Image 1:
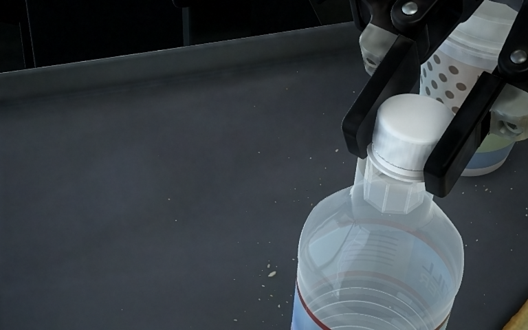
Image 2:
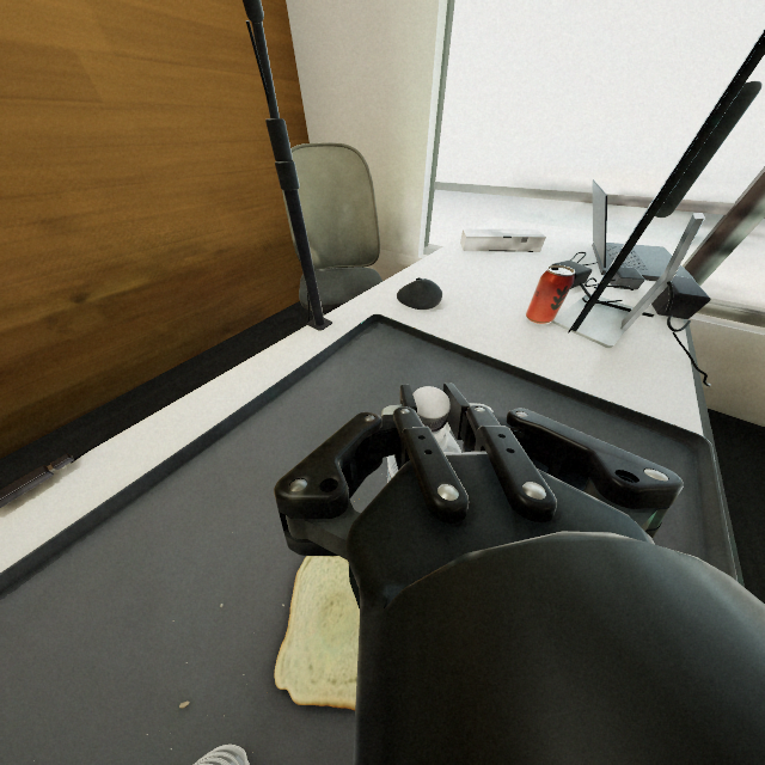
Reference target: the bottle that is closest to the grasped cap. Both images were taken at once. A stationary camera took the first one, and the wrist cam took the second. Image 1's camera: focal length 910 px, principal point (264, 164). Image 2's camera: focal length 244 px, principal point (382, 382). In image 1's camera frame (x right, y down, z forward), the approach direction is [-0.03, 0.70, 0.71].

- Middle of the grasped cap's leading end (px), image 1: (408, 155)
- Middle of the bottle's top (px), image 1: (397, 165)
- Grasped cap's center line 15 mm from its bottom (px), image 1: (417, 119)
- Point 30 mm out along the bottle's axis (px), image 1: (411, 98)
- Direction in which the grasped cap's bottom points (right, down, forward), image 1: [-0.08, 0.76, 0.65]
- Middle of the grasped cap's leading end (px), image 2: (427, 415)
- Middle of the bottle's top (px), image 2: (431, 423)
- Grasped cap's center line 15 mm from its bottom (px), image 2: (430, 402)
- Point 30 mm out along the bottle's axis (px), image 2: (437, 395)
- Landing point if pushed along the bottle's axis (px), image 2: (425, 421)
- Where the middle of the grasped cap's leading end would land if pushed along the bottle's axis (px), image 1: (404, 172)
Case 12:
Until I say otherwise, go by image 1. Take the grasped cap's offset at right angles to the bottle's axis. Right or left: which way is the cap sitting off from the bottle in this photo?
right
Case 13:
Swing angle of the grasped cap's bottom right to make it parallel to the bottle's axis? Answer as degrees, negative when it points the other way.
1
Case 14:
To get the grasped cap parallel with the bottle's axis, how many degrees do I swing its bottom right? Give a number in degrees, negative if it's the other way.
1
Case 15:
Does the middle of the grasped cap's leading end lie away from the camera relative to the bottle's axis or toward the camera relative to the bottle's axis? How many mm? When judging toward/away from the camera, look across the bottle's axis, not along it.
Toward, 3 mm
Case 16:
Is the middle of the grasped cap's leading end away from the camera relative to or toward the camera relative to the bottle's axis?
Toward
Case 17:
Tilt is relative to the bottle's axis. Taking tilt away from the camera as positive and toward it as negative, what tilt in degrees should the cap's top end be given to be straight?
-5°
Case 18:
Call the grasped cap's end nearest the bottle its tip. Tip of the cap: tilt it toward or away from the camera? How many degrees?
Away, 5°
